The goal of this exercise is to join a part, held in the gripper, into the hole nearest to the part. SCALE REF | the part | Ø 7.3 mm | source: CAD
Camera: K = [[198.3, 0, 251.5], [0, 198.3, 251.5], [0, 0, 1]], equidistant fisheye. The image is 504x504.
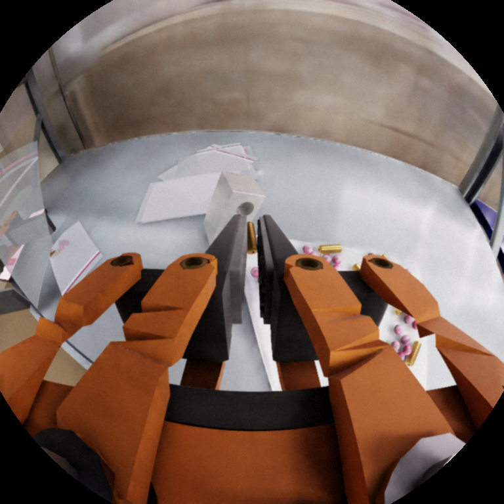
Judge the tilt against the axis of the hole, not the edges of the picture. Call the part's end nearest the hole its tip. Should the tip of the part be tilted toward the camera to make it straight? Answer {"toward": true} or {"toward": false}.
{"toward": false}
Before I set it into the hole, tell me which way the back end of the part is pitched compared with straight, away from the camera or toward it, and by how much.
Away from the camera by 5°
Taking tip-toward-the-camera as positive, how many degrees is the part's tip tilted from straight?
5 degrees
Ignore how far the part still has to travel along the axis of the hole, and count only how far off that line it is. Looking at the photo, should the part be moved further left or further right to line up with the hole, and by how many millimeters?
Further right, 3.0 mm
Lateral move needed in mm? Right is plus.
3.0 mm
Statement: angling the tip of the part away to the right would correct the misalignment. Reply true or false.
false
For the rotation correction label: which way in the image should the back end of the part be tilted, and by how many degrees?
Right, 14°
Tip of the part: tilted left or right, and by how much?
Right by 14°
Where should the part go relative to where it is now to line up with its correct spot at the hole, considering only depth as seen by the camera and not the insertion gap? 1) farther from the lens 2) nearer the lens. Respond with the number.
1
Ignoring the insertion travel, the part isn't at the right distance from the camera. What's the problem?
It's too close to the camera.
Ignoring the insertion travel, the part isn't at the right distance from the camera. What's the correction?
Move it farther from the camera.
